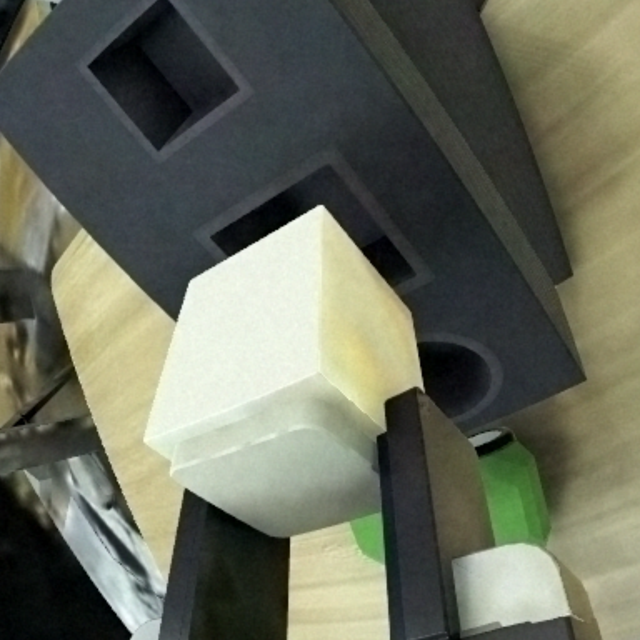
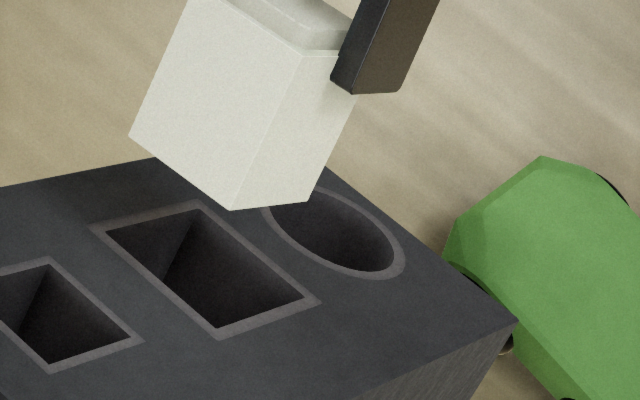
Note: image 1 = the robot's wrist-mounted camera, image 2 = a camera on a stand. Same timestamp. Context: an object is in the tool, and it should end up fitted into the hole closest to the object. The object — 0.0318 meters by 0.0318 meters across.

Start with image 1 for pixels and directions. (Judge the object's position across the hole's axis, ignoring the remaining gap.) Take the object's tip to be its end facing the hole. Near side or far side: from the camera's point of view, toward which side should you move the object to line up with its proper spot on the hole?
Far side
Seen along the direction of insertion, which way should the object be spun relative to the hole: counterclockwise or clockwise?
It should be spun counterclockwise.
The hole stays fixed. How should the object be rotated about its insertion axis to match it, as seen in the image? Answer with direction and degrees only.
counterclockwise 2 degrees
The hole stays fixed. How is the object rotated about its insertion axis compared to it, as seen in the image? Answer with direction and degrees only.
clockwise 2 degrees
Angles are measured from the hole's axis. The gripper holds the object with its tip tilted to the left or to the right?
The tip is tilted to the left.
